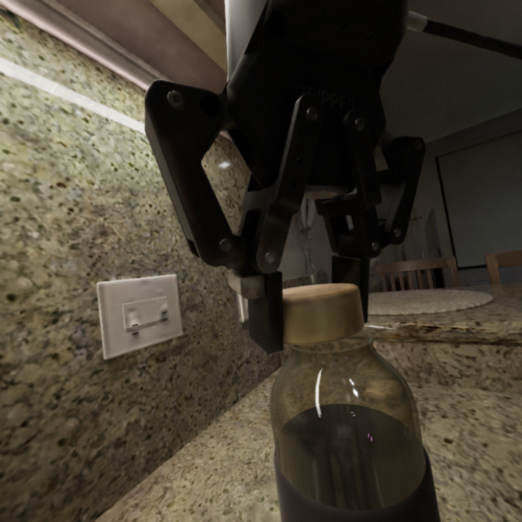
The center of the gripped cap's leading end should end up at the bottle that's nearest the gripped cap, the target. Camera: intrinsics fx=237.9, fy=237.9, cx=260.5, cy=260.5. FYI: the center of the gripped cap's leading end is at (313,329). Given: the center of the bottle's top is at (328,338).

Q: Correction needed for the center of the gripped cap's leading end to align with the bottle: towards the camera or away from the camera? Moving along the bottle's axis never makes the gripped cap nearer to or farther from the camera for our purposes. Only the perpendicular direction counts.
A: towards

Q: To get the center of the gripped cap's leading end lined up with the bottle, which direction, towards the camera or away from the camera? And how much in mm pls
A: 5 mm towards

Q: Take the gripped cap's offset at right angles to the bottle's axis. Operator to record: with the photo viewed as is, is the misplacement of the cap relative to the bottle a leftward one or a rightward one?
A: Leftward

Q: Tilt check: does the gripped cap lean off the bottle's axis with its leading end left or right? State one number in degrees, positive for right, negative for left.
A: -1

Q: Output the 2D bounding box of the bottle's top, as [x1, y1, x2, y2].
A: [287, 327, 373, 352]

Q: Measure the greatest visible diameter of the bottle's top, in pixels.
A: 86

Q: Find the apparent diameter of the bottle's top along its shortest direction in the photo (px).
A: 25

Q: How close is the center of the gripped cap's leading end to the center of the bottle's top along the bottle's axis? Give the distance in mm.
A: 3 mm
